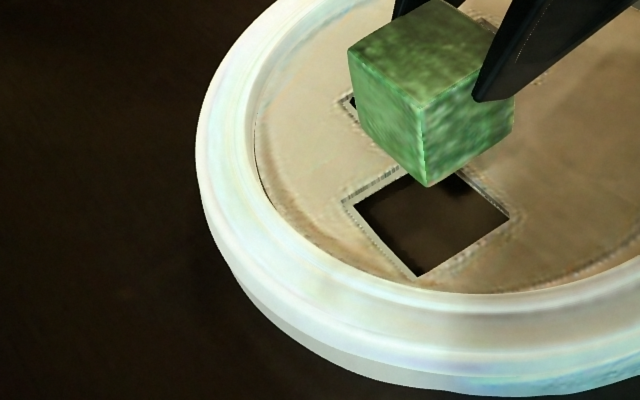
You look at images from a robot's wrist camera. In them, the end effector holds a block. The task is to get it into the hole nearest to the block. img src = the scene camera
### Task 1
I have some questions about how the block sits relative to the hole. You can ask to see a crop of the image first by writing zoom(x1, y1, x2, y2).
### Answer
zoom(250, 0, 630, 380)
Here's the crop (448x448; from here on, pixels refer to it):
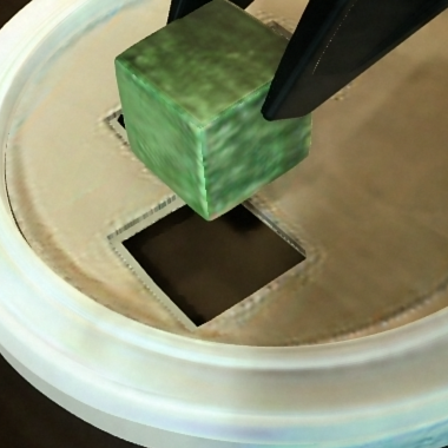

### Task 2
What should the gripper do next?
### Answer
Shift the block 5.6 mm left and 8.6 mm closer to the camera. Then slide it straight in.

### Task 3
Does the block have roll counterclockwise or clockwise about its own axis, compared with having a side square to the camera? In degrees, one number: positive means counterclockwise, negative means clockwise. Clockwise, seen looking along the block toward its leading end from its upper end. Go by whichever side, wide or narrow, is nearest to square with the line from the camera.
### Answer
36

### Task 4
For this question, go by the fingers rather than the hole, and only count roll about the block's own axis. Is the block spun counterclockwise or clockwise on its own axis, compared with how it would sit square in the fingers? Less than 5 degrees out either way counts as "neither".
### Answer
neither

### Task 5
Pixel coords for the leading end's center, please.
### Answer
x=218, y=155

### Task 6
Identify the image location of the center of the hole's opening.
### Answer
x=204, y=246

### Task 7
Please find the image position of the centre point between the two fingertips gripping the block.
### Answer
x=229, y=76

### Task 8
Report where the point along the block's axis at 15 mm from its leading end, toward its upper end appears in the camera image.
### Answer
x=214, y=107

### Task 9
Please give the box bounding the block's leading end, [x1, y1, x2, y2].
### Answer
[128, 91, 313, 227]

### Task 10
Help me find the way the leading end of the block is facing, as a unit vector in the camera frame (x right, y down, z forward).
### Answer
[0.17, 0.61, 0.77]

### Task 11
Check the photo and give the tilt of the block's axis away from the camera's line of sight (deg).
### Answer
43

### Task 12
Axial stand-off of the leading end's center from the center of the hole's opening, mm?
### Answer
22.0 mm

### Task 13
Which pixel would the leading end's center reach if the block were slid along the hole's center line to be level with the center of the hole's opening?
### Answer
x=224, y=217

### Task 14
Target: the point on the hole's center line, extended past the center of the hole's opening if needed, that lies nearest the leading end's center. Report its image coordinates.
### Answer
x=196, y=185

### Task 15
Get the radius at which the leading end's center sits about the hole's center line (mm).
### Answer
10.2
